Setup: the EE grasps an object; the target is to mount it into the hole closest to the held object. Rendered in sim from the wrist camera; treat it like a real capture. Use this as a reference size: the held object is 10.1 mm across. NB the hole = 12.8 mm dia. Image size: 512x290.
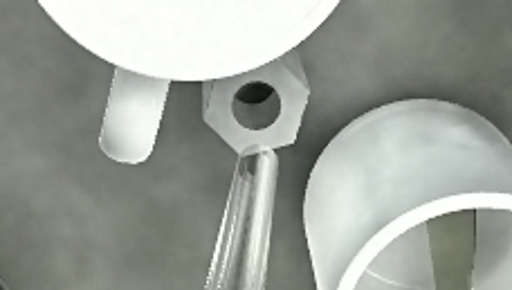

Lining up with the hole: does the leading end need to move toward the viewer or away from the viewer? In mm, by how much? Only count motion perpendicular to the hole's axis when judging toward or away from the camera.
7.6 mm toward
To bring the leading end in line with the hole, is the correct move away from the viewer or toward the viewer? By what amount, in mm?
7.6 mm toward
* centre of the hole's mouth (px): [256, 106]
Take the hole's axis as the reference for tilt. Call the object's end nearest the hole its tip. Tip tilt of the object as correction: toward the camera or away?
As correction, the tip should be tilted 5° toward the camera.
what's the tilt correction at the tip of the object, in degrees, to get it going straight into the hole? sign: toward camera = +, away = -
+5°
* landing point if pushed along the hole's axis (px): [253, 135]
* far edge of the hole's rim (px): [259, 129]
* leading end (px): [257, 164]
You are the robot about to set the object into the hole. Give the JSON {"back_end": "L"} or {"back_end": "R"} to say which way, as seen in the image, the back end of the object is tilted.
{"back_end": "L"}
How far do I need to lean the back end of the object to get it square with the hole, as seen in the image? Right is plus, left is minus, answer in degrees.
4°
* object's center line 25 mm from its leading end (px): [252, 192]
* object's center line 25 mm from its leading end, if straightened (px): [262, 199]
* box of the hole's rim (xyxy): [231, 81, 281, 130]
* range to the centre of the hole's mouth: 30.3 cm
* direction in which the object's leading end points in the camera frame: [0.11, -0.39, 0.92]
